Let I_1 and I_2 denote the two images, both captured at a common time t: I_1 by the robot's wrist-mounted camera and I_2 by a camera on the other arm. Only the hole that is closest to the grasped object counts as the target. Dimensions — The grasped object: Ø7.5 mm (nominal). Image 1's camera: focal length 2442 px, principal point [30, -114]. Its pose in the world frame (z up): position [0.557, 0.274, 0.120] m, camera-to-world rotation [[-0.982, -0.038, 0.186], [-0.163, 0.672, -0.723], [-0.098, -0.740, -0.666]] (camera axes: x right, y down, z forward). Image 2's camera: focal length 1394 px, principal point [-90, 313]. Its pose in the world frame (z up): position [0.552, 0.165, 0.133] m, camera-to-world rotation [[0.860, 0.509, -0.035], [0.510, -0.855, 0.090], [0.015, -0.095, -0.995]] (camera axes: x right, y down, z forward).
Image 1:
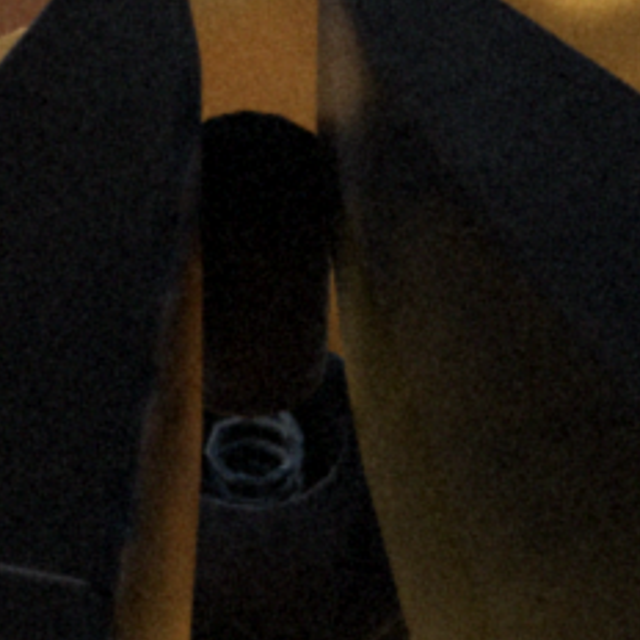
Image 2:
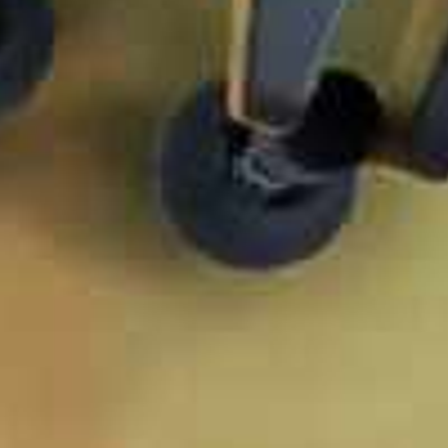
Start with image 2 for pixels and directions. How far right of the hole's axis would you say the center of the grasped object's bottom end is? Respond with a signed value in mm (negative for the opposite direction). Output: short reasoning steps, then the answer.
Leading end at [300, 135], hole at [278, 153]
Gap along the axis ≈ 5.2 mm
Pushed straight in, it lands at [282, 149]
Its miss has a component of 3.7 px right
Scale that way ≈ 11.96 px/mm
Offset = 3.7 / 11.96 = 0.3 mm
Answer: 0.3

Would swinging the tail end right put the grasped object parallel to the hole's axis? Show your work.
Leading end at [300, 135]
10 mm back along its center line: [323, 124]
If it were straight, that would be at [341, 104]
The difference has a component of 17.3 px left
At about 13.75 px/mm, that's 17.3 / 13.75 = 1.3 mm
Its tail end leans asin(1.3 / 10) = 7° that way, so its leading end points right
Answer: Yes

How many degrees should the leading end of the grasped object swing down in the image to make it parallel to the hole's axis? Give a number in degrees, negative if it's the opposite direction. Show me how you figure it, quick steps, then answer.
Leading end at [300, 135]
10 mm back along its center line: [323, 124]
If it were straight, that would be at [341, 104]
The difference has a component of 19.5 px down in the image
At about 13.57 px/mm, that's 19.5 / 13.57 = 1.4 mm
Its tail end leans asin(1.4 / 10) = 8° that way, so its leading end points up in the image
Answer: 8

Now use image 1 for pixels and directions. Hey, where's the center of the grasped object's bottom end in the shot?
[246, 366]

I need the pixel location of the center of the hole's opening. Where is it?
[253, 424]

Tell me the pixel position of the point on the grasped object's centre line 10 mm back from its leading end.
[249, 202]

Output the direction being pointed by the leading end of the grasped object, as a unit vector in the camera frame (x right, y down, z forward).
[0.03, 0.85, 0.52]

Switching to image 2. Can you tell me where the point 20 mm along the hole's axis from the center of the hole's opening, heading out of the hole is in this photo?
[359, 92]

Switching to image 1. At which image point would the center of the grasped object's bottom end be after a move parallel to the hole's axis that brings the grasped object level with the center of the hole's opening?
[250, 431]
